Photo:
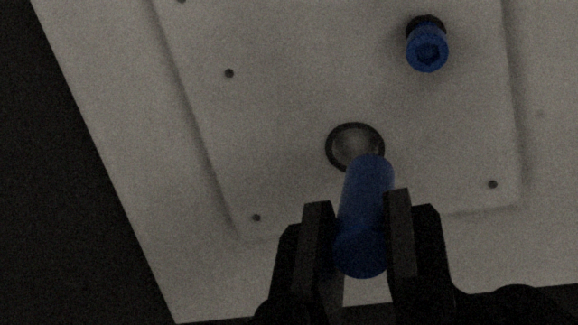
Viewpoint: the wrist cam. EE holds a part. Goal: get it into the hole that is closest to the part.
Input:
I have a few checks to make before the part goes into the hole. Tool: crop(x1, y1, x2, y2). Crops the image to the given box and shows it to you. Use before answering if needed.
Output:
crop(250, 20, 530, 300)
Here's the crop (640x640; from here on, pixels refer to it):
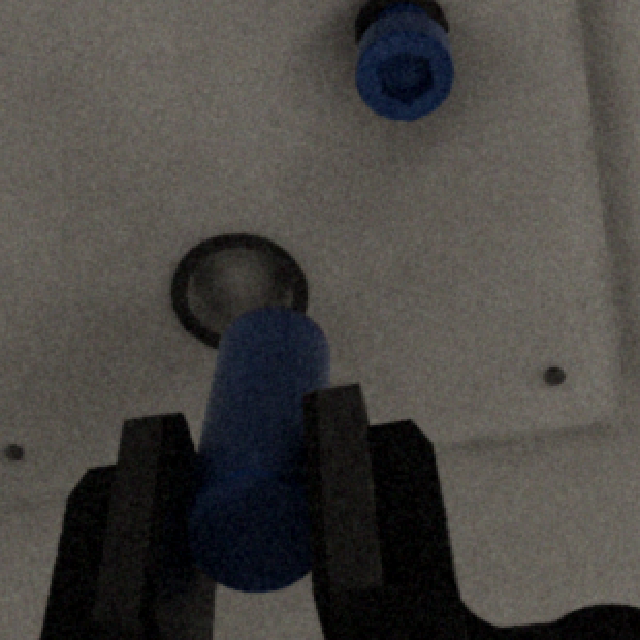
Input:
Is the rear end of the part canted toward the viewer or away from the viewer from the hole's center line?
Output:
Toward
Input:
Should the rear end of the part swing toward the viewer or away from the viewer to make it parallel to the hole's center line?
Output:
Away
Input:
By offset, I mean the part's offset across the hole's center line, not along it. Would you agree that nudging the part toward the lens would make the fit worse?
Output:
Yes
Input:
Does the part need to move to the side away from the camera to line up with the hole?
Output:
Yes
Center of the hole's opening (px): (239, 295)
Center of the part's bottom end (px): (274, 356)
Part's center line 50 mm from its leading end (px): (258, 530)
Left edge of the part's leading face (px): (217, 349)
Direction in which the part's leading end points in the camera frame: [0.14, -0.38, 0.91]
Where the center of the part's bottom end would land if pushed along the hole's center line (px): (281, 271)
